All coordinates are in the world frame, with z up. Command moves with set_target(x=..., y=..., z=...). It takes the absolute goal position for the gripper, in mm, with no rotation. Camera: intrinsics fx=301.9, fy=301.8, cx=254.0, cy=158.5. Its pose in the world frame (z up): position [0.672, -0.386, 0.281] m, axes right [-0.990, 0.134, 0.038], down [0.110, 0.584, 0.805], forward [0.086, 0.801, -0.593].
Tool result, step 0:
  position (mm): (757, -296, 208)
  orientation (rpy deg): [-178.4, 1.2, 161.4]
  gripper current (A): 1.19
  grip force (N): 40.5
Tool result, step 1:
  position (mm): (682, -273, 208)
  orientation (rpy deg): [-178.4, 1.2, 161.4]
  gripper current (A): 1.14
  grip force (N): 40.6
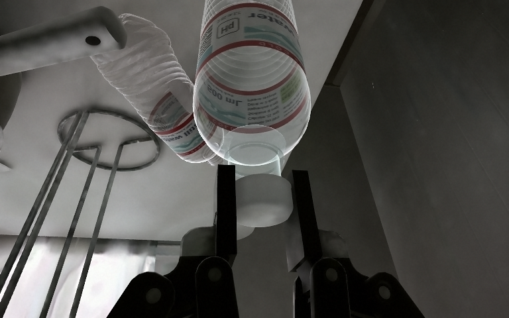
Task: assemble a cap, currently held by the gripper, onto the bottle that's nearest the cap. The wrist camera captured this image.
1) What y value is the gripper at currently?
-273
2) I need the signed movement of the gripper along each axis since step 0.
(-75, 23, 0)
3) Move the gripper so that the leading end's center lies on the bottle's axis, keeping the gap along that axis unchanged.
set_target(x=684, y=-274, z=208)
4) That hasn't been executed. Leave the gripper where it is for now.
set_target(x=682, y=-273, z=208)
